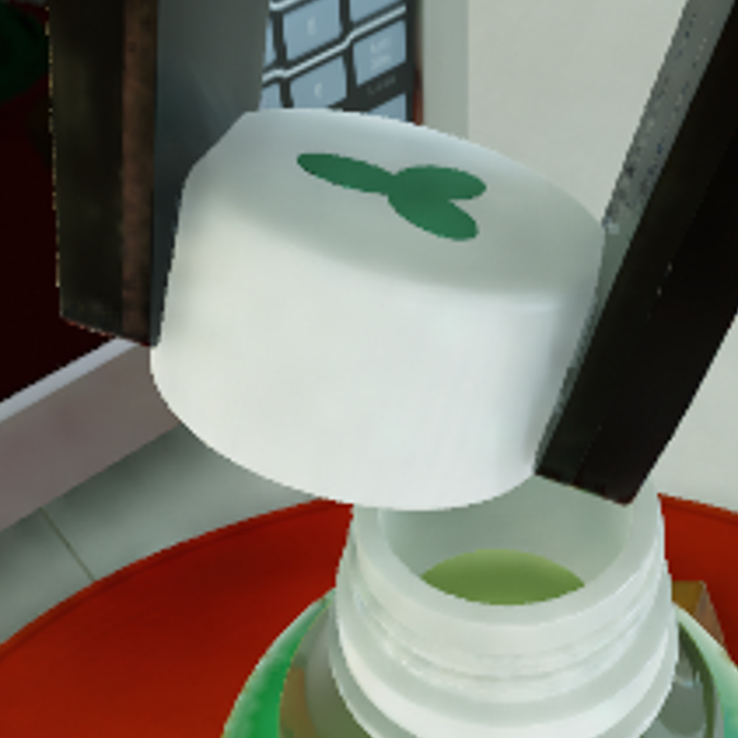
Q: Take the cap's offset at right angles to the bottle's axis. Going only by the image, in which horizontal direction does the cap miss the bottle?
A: Leftward
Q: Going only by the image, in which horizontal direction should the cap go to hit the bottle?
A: Rightward
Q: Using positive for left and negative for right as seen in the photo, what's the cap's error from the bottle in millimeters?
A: +11.7 mm
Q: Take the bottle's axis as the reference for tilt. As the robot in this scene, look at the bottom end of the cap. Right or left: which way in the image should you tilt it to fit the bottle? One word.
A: right
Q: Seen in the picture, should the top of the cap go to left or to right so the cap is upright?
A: left
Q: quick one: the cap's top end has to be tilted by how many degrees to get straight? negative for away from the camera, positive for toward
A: +15°
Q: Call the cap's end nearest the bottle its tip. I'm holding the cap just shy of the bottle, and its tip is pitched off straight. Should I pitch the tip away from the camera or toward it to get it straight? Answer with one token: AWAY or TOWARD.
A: AWAY
